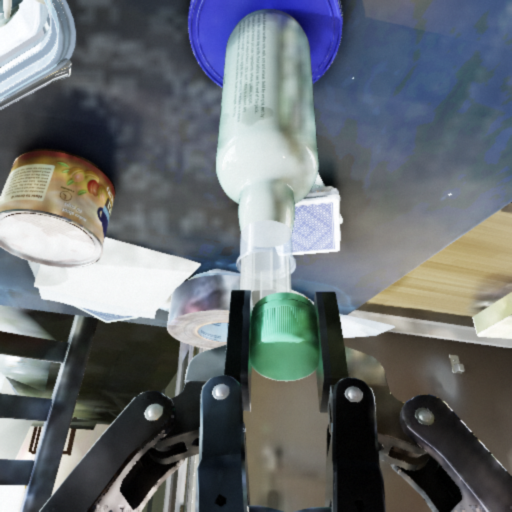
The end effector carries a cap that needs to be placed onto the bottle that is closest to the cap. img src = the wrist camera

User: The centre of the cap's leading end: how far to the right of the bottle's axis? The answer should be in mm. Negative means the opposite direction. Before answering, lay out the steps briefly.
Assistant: Leading end at (284, 315), bottle at (266, 299)
Gap along the axis ≈ 7.2 mm
Pushed straight on, it lands at (283, 298)
Its miss has a component of 17.8 px right
Scale that way ≈ 2.56 px/mm
Offset = 17.8 / 2.56 = 7.0 mm
=> 7.0
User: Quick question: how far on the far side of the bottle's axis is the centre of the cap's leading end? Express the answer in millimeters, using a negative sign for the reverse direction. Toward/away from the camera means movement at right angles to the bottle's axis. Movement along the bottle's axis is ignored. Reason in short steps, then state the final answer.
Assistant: Leading end at (284, 315), bottle at (266, 299)
Gap along the axis ≈ 7.2 mm
Pushed straight on, it lands at (283, 298)
Its miss has a component of 0.9 px to the near side
Scale that way ≈ 1.05 px/mm
Offset = 0.9 / 1.05 = 0.9 mm
=> -0.9
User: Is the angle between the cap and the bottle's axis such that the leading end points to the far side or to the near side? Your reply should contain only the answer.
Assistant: Far side
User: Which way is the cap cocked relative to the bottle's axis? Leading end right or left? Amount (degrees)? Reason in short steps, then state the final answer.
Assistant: Leading end at (284, 315)
20 mm back along its center line: (285, 358)
If it were straight, that would be at (284, 368)
The difference has a component of 0.0 px right
At about 2.86 px/mm, that's 0.0 / 2.86 = 0.0 mm
Its back end leans asin(0.0 / 20) = 0° that way
=> 0°
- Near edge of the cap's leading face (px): (284, 291)
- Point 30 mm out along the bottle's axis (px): (265, 376)
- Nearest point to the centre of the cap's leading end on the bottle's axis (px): (265, 316)
